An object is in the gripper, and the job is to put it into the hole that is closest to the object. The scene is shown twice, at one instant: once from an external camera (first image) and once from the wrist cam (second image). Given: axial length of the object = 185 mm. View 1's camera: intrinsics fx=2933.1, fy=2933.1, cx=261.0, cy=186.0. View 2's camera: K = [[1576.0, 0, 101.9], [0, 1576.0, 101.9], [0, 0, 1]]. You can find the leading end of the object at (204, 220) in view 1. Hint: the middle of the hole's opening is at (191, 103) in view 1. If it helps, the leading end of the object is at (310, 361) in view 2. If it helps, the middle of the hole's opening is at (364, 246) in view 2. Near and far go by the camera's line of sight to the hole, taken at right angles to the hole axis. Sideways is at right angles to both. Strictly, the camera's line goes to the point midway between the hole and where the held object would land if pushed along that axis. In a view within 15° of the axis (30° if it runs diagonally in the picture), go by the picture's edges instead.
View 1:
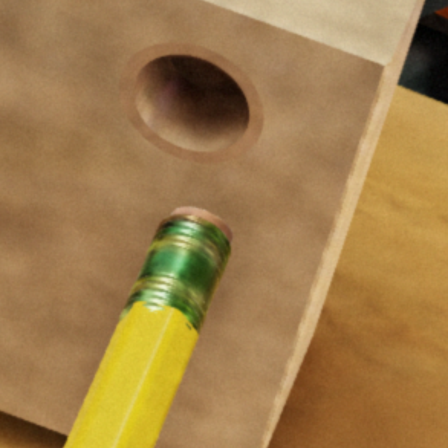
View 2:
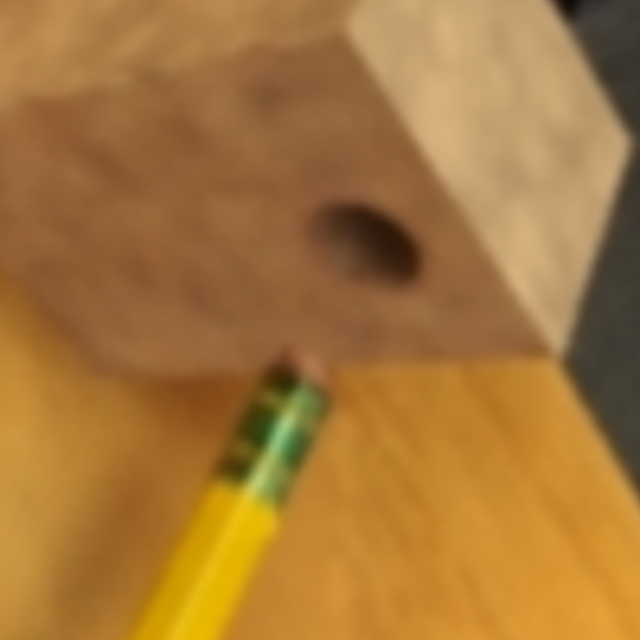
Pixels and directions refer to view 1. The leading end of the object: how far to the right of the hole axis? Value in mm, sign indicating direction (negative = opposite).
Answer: 7.3
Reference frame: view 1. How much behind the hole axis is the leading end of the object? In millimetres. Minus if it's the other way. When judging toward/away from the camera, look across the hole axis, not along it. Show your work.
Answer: View 1: leading end at (204, 220), hole at (191, 103)
View 2: leading end at (310, 361), hole at (364, 246)
Let g be the gap along the axis, d the offset away from view 1's camera, and s the offset to the right in view 1
s ≈ 7.3 mm
In view 1 it looks 11.1 mm out along the axis: 0.62 g + 0.79 d - 0.01 s = 11.1
In view 2 it looks -0.1 mm across the axis (right is positive): -0.8 d + 0.6 s = -0.1
Solving: g = 10.9 mm, d = 5.6 mm
Answer: 5.6
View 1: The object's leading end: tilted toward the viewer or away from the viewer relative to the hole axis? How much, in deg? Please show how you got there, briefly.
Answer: If it were straight, the object would be seen about 40° from end-on
It's seen about 44° from end-on
Its back end leans 44 - 40 = 4° away from the viewer, so its leading end points toward the viewer
Answer: 4 degrees toward
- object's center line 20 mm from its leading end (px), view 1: (154, 339)
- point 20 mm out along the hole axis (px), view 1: (139, 204)
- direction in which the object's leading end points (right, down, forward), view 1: [0.26, -0.64, 0.73]
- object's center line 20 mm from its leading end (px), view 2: (234, 511)
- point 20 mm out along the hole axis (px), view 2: (300, 385)
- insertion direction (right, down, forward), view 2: [0.43, -0.67, 0.61]
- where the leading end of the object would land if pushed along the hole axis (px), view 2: (343, 289)
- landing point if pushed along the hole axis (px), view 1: (230, 165)
